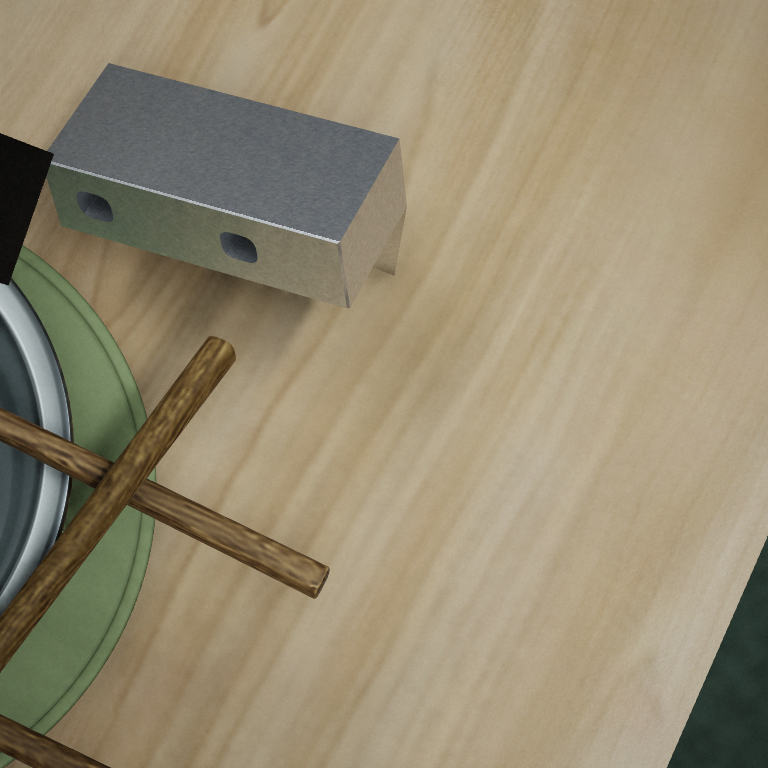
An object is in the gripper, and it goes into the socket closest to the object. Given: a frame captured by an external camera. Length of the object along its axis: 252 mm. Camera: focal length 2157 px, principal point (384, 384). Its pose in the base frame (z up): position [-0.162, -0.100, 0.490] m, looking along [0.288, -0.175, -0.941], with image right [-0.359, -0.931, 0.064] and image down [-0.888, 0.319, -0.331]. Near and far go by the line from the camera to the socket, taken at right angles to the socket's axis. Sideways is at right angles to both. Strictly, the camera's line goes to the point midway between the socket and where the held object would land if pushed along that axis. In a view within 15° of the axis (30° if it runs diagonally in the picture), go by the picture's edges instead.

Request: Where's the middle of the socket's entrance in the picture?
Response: (238, 247)

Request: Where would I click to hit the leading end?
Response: (223, 346)

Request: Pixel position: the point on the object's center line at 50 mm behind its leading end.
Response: (98, 513)

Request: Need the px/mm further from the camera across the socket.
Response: 2.4

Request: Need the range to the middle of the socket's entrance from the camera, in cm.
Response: 50.1 cm

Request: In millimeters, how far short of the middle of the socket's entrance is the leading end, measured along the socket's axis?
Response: 26 mm

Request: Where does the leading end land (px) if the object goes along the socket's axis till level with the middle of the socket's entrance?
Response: (272, 264)

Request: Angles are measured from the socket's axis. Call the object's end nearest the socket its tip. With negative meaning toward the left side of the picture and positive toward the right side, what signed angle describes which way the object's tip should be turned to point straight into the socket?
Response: -5°

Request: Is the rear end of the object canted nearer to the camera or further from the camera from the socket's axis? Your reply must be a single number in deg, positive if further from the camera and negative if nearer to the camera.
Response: 3

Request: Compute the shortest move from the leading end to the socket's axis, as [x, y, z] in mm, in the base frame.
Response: [6.4, 6.0, 0.3]

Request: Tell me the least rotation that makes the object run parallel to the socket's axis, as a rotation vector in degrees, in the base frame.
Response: [2, 0, 6]
